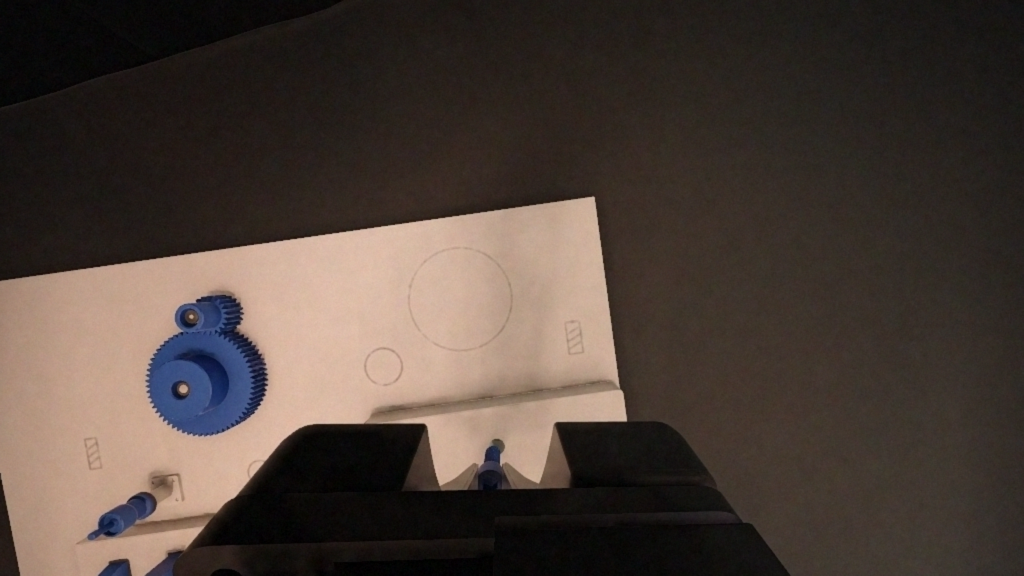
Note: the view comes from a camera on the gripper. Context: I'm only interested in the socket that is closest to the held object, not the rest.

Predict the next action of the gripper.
Swing the held object's tail end 5 degrees to the far side, pivoting on its leading end. Shift the held object 1.8 mm right and 1.6 mm to the near side. Then slide it straight in.
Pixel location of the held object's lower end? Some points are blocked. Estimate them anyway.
(492, 452)
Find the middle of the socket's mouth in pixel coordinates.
(496, 446)
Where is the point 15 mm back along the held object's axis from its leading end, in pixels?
(491, 467)
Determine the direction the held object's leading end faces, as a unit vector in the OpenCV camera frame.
[-0.01, 0.05, 1.00]
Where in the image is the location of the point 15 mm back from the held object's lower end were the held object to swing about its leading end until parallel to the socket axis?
(490, 470)
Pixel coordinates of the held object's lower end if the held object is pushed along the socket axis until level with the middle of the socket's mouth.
(493, 449)
